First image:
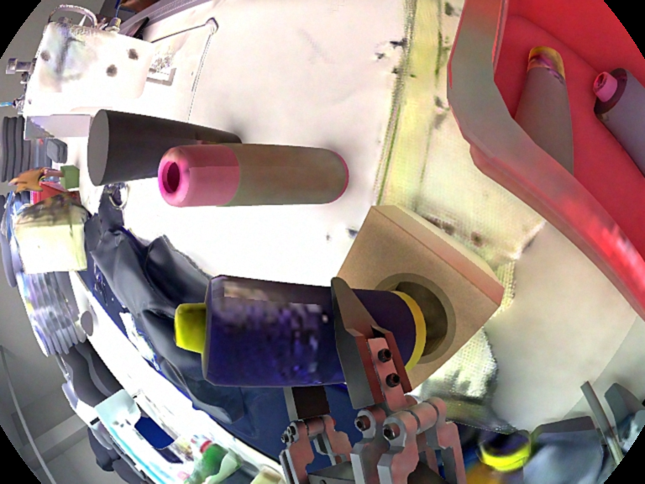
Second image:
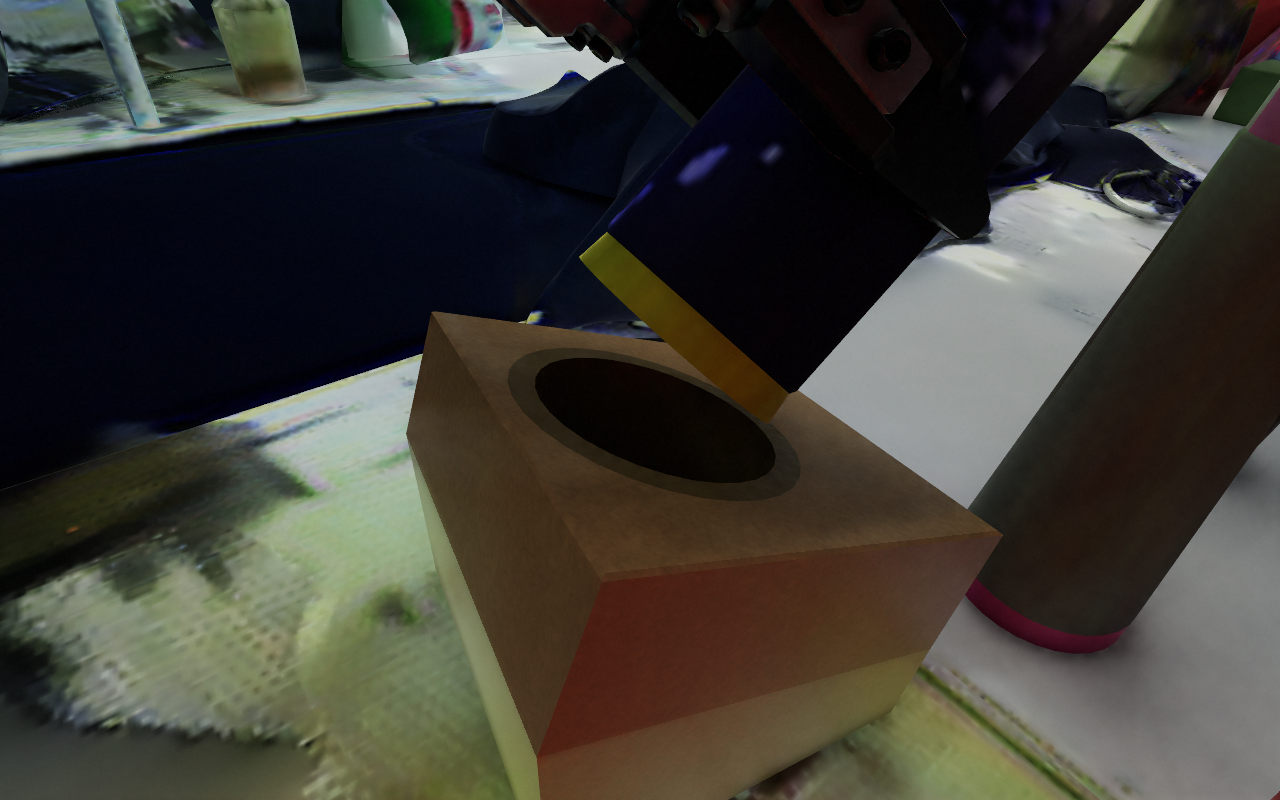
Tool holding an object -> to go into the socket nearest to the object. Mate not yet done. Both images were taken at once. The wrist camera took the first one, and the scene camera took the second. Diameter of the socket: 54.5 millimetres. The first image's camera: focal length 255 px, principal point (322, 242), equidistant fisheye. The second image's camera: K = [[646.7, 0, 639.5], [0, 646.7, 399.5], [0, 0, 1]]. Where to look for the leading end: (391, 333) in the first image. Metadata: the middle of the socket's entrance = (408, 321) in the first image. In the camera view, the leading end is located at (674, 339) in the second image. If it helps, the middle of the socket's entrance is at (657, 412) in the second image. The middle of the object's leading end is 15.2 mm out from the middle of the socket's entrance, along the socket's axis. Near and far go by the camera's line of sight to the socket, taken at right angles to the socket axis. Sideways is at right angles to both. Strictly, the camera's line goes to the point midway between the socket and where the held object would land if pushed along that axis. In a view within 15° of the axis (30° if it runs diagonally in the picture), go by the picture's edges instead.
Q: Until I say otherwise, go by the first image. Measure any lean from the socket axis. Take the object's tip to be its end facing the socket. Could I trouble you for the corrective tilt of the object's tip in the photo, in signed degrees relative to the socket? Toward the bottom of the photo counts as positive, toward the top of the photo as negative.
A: -24°
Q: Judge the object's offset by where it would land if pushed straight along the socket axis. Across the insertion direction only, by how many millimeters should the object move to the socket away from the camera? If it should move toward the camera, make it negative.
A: -5.4 mm
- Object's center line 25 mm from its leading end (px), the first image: (361, 334)
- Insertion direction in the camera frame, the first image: [0.69, -0.12, 0.72]
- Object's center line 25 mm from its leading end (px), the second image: (753, 251)
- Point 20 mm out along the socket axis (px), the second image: (688, 328)
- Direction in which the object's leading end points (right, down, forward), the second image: [-0.66, 0.74, 0.16]
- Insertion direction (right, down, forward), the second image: [-0.31, 0.88, 0.36]
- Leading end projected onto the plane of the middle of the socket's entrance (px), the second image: (652, 401)
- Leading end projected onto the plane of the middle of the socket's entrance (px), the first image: (402, 324)
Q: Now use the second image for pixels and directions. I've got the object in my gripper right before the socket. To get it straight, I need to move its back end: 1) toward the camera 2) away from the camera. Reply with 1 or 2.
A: 1
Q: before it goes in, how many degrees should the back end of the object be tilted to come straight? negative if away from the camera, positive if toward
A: +12°
